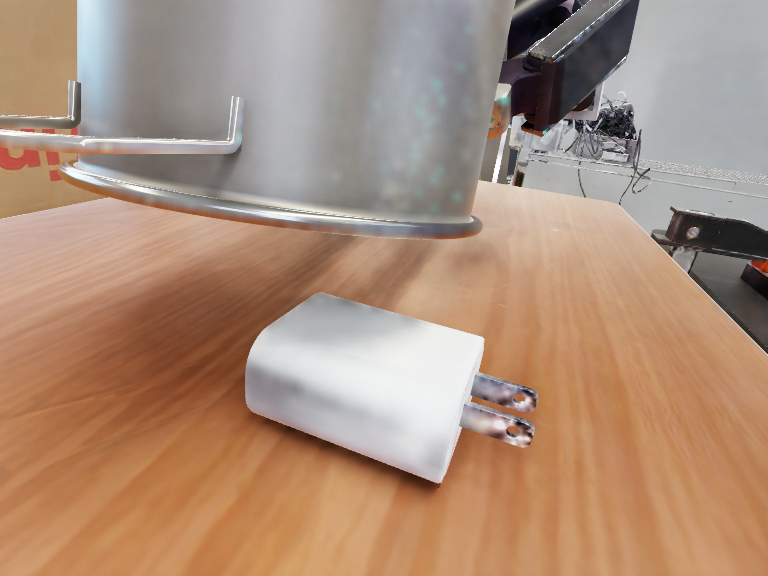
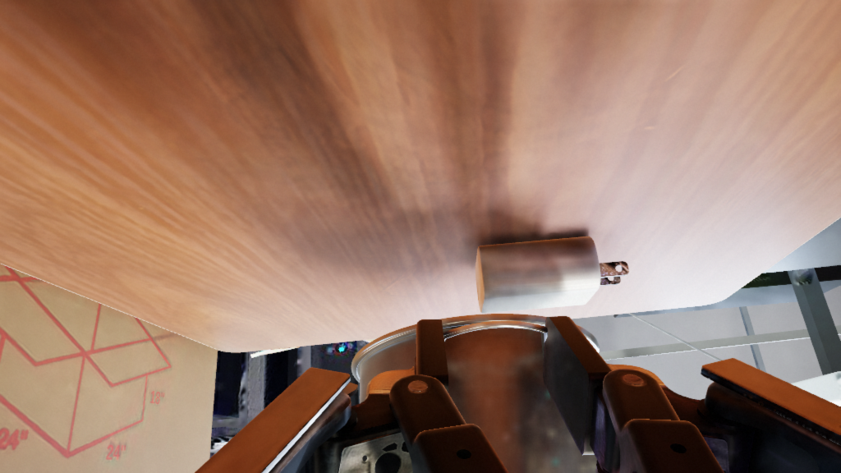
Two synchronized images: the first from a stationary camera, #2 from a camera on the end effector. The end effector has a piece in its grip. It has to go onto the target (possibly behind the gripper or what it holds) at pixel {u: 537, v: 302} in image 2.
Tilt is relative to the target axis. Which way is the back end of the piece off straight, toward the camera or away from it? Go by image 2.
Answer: Toward the camera, by 9°.
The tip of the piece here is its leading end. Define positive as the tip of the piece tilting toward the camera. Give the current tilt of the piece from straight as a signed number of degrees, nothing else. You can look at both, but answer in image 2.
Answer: -9
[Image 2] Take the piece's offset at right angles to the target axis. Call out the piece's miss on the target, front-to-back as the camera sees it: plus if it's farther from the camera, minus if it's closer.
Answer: -13.8 mm
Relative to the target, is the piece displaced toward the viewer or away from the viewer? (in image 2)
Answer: Toward the viewer
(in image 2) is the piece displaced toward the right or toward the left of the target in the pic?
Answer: toward the left
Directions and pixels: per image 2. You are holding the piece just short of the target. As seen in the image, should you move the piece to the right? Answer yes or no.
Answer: Yes
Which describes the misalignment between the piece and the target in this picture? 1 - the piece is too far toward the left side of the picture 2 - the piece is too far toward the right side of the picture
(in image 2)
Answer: 1
